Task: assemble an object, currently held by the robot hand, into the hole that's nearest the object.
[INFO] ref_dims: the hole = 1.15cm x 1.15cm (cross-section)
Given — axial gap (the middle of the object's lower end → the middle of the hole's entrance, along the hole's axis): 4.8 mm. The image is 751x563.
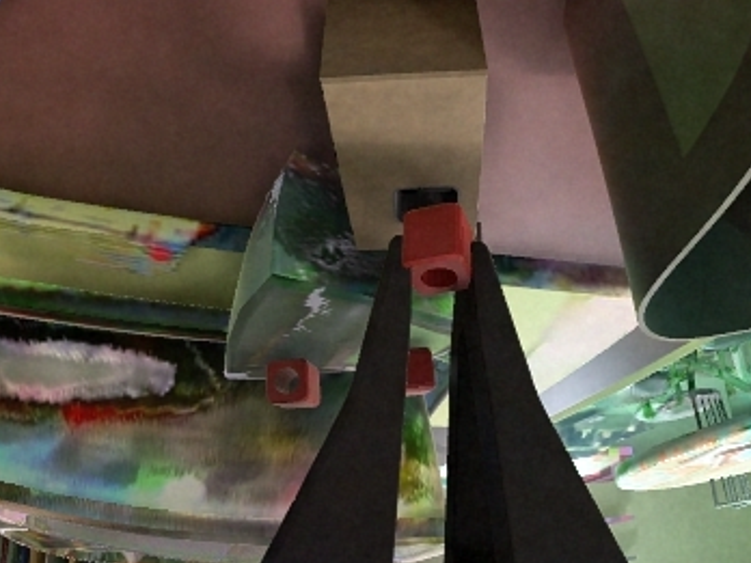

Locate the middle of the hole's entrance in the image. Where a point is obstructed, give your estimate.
[426, 206]
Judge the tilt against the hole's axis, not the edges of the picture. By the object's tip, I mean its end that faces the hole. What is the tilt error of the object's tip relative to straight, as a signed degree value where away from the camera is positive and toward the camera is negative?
+5°
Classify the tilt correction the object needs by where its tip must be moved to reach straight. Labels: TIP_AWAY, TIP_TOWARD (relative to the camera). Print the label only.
TIP_TOWARD
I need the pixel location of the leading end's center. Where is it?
[438, 222]
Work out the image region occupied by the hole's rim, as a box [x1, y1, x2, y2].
[394, 186, 457, 224]
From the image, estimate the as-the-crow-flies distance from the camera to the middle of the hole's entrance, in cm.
12.0 cm
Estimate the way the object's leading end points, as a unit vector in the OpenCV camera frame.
[0.02, -0.74, 0.67]
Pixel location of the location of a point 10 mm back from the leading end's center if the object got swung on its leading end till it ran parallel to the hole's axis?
[441, 270]
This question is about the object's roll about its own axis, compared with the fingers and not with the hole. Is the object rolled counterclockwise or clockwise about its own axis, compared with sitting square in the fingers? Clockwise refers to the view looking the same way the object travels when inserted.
Counterclockwise
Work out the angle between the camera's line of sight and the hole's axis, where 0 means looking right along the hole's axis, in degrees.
56
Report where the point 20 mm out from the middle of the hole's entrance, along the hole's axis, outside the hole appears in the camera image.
[431, 302]
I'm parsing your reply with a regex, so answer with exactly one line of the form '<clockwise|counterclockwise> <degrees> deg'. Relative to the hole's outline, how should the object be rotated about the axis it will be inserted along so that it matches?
clockwise 17 deg
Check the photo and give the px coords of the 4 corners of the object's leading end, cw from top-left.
[400, 210], [459, 198], [474, 233], [419, 244]
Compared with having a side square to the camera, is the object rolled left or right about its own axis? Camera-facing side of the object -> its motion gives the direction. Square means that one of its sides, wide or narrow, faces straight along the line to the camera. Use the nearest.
Left
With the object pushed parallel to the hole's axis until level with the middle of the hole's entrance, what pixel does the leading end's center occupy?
[436, 200]
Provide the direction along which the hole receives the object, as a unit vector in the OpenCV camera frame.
[-0.03, -0.79, 0.61]
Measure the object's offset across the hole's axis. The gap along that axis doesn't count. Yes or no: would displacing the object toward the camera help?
No
